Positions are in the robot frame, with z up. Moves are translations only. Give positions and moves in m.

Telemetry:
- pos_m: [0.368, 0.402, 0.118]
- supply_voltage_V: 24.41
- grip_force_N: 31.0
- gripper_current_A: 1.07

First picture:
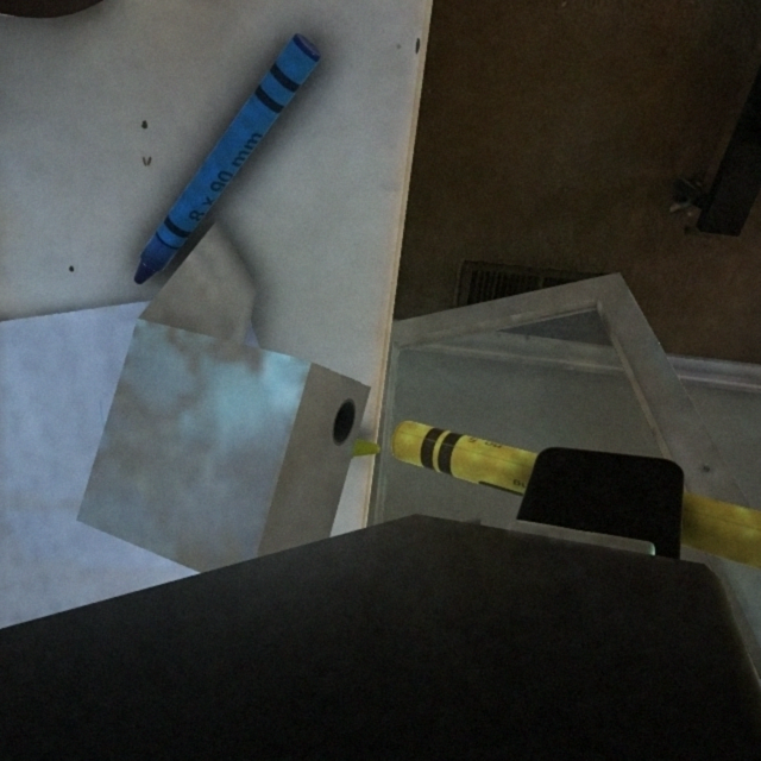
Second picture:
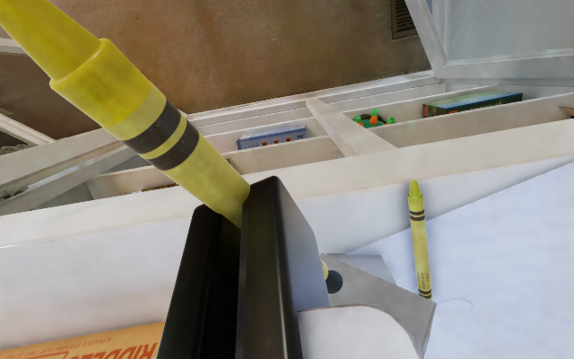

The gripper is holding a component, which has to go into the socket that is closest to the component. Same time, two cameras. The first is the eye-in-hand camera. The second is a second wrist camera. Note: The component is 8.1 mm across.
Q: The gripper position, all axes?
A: [0.368, 0.402, 0.118]
